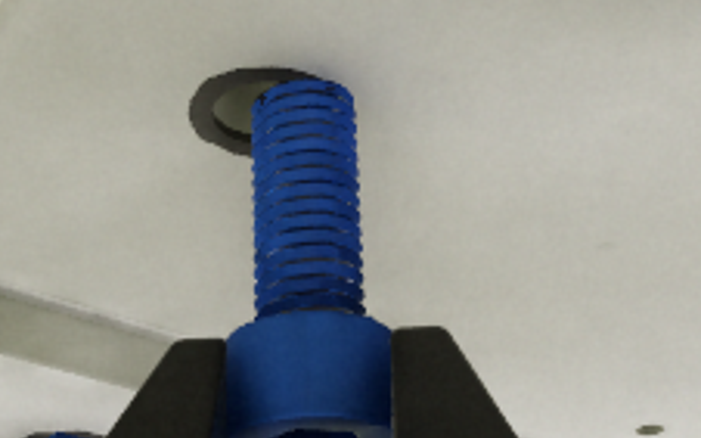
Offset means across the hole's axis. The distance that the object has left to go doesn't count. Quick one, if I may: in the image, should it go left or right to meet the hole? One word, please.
left

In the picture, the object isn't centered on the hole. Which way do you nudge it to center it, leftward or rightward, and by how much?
Leftward, 3.0 mm

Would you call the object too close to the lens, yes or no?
Yes

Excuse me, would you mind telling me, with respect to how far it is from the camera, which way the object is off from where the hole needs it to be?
Too near the camera

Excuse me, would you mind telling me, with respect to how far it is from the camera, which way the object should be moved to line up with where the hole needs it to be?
Farther from the camera

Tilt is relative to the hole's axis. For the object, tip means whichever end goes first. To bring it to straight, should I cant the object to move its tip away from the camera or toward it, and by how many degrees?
Tip away from the camera, 4°

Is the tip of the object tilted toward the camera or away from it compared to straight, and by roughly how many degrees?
Toward the camera, 4°

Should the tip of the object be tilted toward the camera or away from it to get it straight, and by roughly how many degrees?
Away from the camera, 4°
